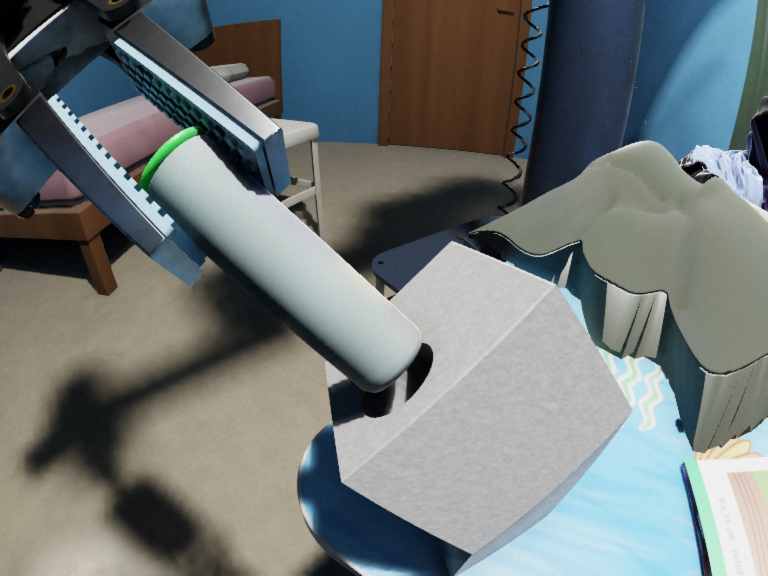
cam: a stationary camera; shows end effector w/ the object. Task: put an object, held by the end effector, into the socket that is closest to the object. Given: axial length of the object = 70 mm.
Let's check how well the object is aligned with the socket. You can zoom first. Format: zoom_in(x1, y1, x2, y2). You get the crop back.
zoom_in(200, 190, 570, 560)
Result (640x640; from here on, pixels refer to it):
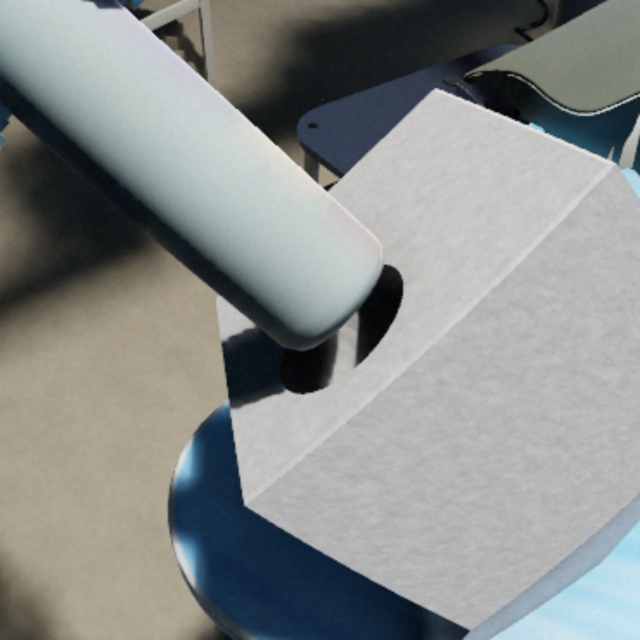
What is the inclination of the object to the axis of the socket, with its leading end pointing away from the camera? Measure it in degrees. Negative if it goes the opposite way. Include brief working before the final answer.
If it were straight, the object would be seen about 63° from end-on
It's seen about 71° from end-on
Its tail end leans 71 - 63 = 8° away from the camera, so its leading end points towards the camera
Answer: -8
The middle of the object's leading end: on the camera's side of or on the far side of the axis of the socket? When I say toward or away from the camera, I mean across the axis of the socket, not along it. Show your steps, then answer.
Leading end at [338, 300], socket at [339, 327]
Gap along the axis ≈ 3.7 mm
Pushed straight in, it lands at [356, 316]
Its miss has a component of 5.2 px towards the camera
Scale that way ≈ 3.51 px/mm
Offset = 5.2 / 3.51 = 1.5 mm
Answer: Camera's side
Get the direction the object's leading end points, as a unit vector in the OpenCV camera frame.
[0.72, 0.67, 0.18]
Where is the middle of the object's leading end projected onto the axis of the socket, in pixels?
[321, 311]
